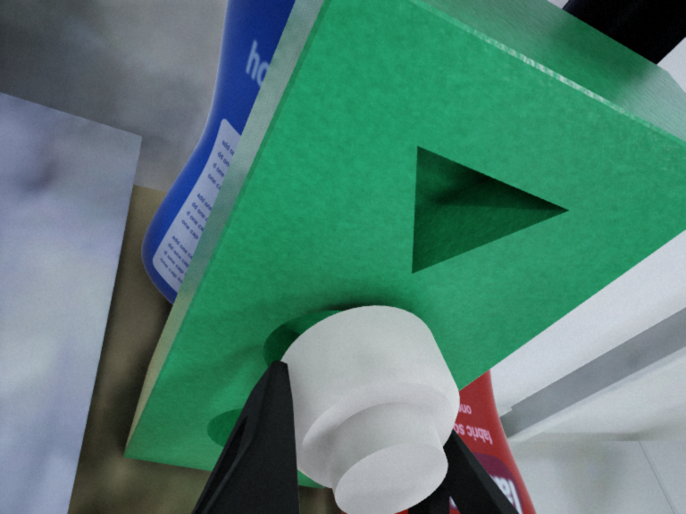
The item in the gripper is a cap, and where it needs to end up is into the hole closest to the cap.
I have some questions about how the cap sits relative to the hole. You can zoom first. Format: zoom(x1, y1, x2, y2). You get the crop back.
zoom(150, 124, 540, 514)
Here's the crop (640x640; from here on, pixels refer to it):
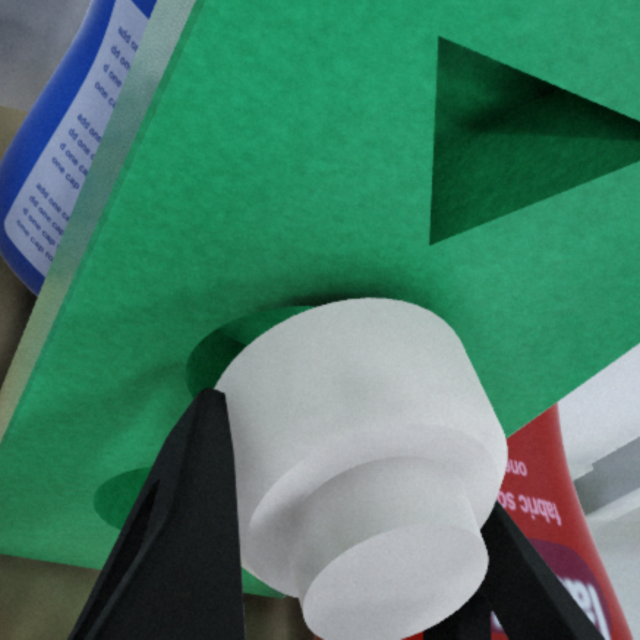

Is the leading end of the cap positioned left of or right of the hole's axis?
Right

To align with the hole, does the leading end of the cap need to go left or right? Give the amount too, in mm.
Left, 6 mm

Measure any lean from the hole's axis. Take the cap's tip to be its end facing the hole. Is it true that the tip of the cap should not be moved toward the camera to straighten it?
No

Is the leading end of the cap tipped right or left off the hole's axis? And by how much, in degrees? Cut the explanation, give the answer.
Left, 12°

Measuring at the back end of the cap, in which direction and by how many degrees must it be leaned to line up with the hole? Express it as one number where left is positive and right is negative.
+12°

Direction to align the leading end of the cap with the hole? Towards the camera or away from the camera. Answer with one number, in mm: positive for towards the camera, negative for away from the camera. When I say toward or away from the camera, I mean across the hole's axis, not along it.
-14

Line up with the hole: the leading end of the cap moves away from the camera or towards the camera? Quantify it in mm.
Away, 14 mm

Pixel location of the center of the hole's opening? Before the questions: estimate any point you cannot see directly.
(306, 379)

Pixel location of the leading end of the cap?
(339, 407)

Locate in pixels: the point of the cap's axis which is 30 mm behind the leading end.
(388, 566)

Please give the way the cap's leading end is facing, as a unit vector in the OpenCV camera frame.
[-0.21, -0.56, 0.81]

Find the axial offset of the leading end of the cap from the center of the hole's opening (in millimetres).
14 mm

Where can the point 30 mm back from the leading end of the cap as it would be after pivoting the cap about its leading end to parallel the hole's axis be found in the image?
(341, 594)

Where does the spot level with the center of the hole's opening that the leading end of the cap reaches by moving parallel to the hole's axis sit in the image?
(338, 338)
